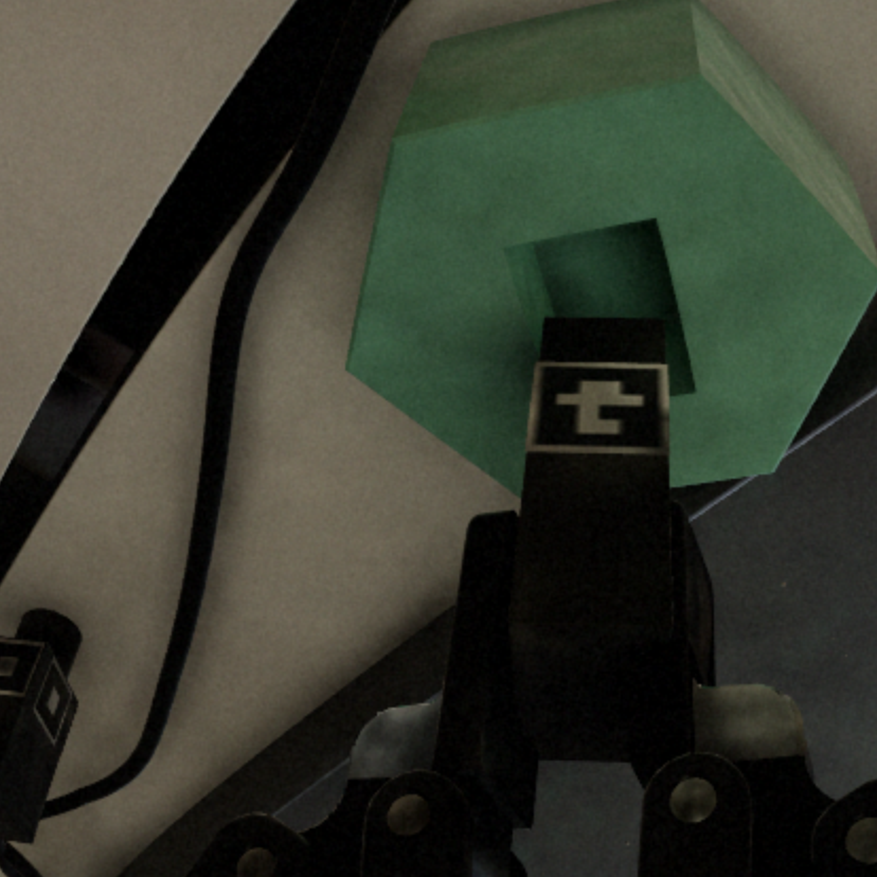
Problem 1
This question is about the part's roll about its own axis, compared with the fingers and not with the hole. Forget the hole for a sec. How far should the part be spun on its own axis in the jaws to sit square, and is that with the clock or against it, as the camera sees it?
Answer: 14 degrees against the clock

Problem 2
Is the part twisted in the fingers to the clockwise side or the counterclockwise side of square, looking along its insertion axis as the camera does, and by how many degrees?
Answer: the clockwise side, 14 degrees

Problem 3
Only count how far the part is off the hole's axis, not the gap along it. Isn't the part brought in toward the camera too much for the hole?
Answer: No

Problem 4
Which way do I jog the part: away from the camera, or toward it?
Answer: toward

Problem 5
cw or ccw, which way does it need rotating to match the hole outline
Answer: ccw

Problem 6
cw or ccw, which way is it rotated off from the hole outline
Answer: cw

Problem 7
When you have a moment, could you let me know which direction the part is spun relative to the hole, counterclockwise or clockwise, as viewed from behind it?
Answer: Clockwise
